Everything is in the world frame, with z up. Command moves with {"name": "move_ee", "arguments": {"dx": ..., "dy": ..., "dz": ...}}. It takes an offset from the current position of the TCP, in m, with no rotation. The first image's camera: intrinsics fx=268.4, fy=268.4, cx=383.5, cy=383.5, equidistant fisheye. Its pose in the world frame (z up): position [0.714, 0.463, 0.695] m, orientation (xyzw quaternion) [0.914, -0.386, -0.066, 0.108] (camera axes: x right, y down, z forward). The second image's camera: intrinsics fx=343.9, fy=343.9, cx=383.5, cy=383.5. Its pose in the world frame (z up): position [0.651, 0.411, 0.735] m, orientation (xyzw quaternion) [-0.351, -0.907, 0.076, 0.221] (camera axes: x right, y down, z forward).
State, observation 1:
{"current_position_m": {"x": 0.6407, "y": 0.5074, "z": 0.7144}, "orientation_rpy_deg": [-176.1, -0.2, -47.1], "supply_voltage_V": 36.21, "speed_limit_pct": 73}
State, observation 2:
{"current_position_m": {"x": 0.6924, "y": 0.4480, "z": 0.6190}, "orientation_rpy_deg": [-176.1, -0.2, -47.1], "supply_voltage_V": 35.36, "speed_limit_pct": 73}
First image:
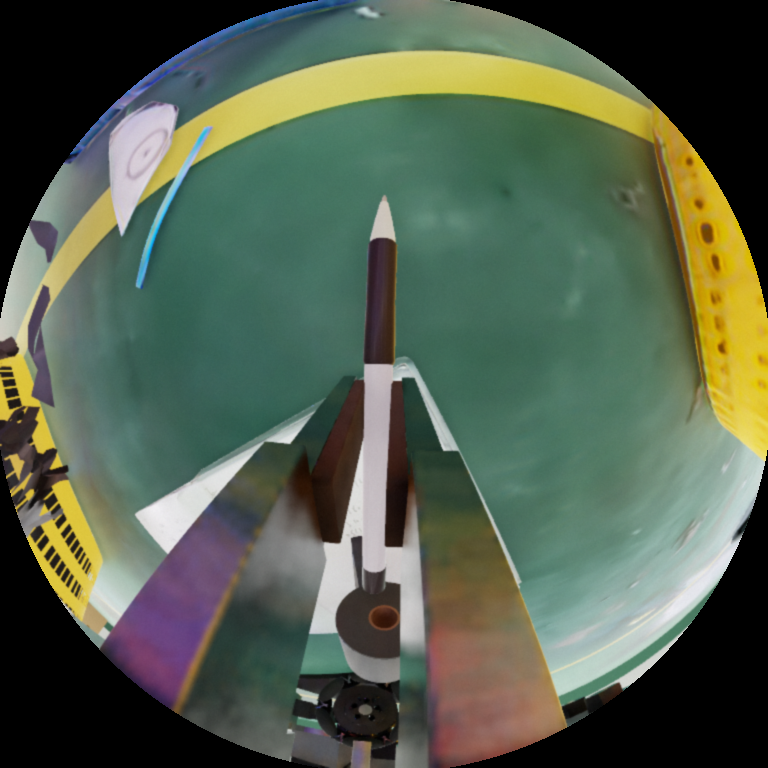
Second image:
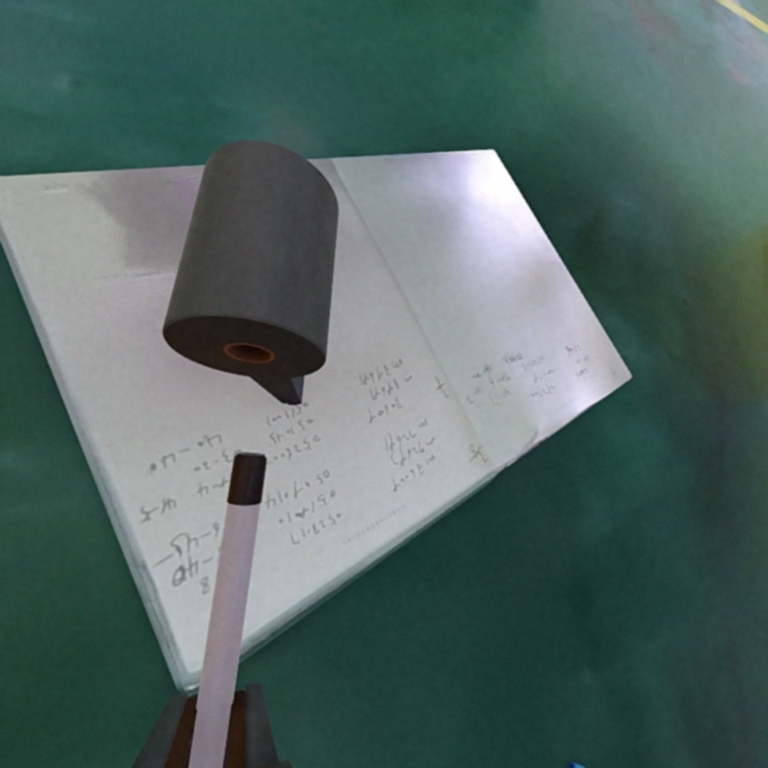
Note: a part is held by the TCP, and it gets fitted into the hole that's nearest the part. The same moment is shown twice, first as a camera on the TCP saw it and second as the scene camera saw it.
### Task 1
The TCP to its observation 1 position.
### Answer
{"name": "move_ee", "arguments": {"dx": -0.0517, "dy": 0.0594, "dz": 0.0954}}
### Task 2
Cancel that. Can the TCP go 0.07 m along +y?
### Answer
{"name": "move_ee", "arguments": {"dx": 0.0000, "dy": 0.0700, "dz": 0.0000}}
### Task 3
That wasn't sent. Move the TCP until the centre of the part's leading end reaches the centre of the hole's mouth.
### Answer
{"name": "move_ee", "arguments": {"dx": -0.0175, "dy": -0.0222, "dz": -0.0005}}
